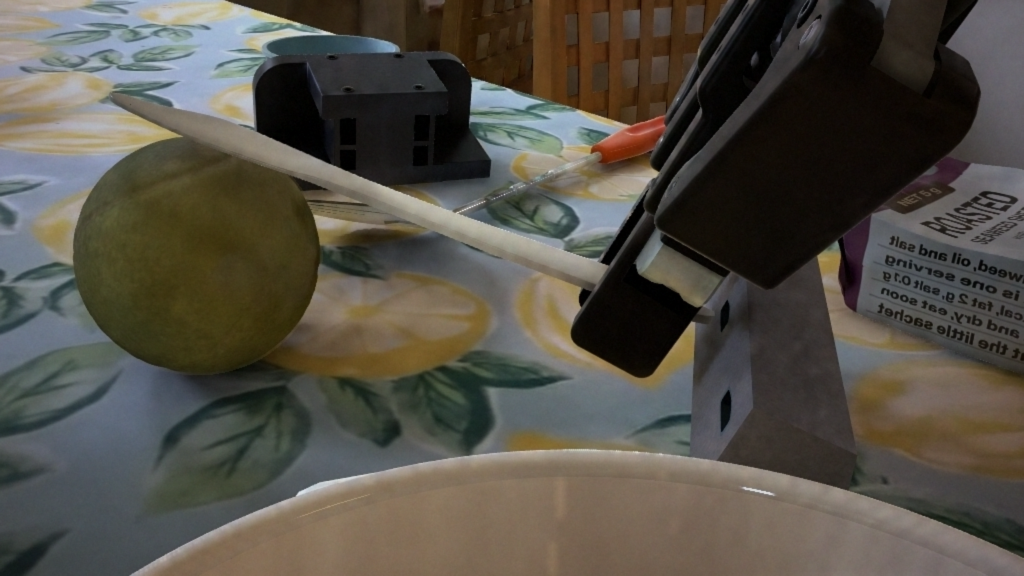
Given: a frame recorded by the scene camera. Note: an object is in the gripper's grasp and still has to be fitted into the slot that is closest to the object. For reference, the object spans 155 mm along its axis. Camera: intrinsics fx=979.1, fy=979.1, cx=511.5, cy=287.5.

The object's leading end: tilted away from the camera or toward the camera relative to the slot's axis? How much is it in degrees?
3 degrees toward

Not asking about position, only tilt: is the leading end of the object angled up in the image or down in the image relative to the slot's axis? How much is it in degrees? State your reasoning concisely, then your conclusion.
Leading end at x=712, y=318
50 mm back along its center line: x=516, y=244
If it were straight, that would be at x=522, y=230
The difference has a component of 15.4 px down in the image
At about 4.19 px/mm, that's 15.4 / 4.19 = 3.7 mm
Its back end leans asin(3.7 / 50) = 4° that way, so its leading end points up in the image
So: 4 degrees up

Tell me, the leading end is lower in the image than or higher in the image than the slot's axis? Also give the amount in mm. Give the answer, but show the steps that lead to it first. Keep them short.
Leading end at x=712, y=318, slot at x=724, y=314
Gap along the axis ≈ 1.9 mm
Pushed straight in, it lands at x=719, y=321
Its miss has a component of 8.5 px down in the image
Scale that way ≈ 4.21 px/mm
Offset = 8.5 / 4.21 = 2.0 mm
So: 2.0 mm lower
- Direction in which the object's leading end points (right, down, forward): [0.94, 0.35, -0.03]
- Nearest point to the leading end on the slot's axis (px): x=717, y=311
